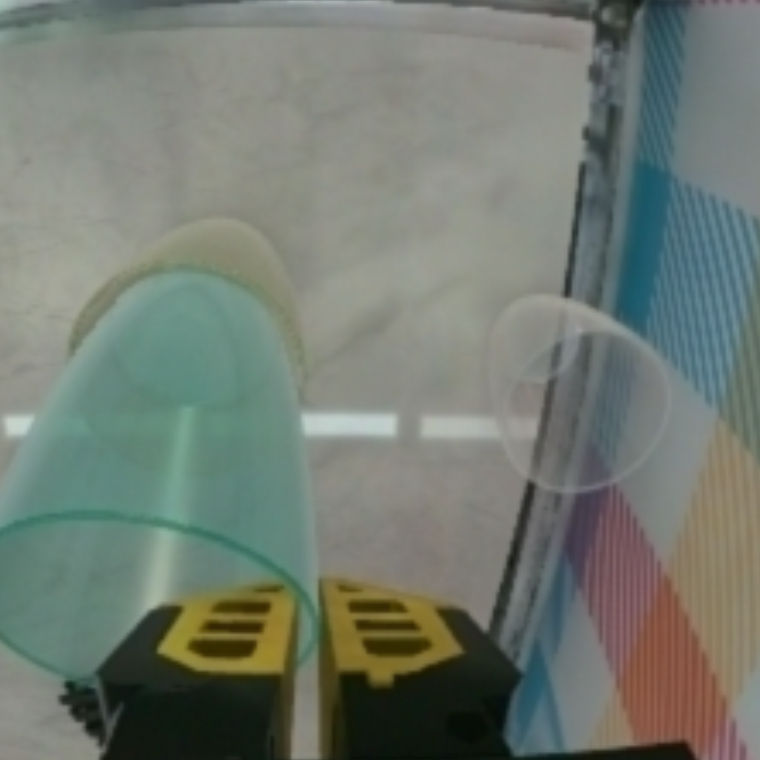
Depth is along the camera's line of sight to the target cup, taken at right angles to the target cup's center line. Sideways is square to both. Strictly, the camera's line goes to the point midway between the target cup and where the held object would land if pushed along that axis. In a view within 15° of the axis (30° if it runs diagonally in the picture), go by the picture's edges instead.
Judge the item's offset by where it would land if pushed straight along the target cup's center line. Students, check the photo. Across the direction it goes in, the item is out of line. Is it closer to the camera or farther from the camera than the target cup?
Closer

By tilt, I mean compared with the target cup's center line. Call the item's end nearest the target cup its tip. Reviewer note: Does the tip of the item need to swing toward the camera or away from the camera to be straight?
The tip needs to swing 15° away from the camera.

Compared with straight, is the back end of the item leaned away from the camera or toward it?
Away from the camera

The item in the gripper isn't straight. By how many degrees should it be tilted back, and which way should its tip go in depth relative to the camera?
15°, tip away from the camera

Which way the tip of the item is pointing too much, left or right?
It points too much to the left.

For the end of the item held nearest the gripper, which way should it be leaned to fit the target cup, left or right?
left
